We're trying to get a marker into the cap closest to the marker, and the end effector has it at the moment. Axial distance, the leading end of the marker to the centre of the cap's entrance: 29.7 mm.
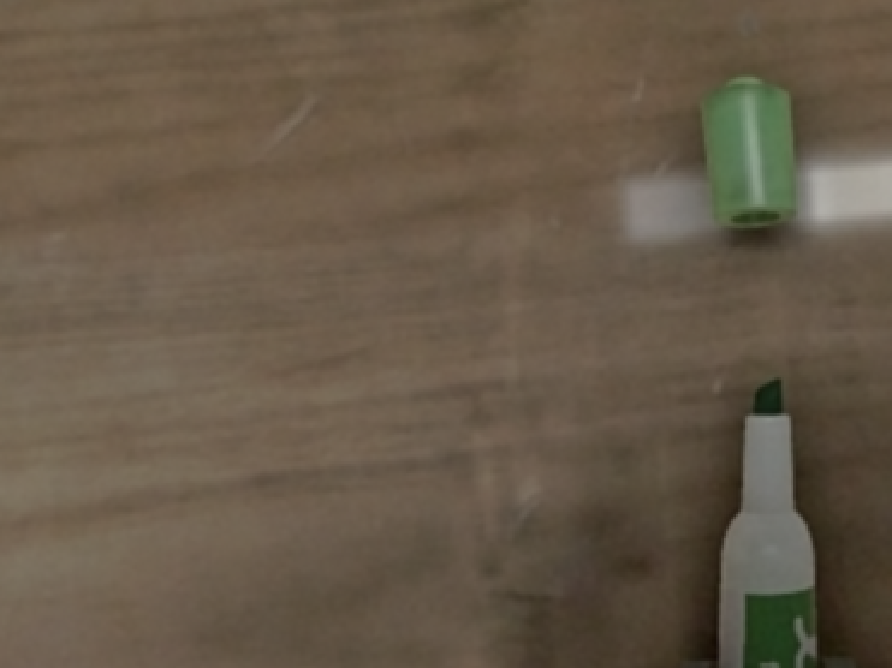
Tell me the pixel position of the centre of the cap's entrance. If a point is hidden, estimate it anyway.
[755, 218]
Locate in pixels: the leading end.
[772, 378]
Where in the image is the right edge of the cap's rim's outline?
[781, 215]
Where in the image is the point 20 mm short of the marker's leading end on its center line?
[772, 492]
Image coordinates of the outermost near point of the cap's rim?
[755, 212]
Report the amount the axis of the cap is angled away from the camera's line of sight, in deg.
77
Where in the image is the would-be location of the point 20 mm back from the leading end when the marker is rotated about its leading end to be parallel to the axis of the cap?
[782, 492]
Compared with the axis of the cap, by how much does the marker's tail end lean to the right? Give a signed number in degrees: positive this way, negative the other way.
-5
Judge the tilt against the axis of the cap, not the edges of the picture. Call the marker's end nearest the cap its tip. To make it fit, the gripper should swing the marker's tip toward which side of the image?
Left
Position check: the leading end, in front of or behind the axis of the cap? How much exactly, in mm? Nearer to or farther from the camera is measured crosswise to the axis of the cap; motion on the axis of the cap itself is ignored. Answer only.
0 mm
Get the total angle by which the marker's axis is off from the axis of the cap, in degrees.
5
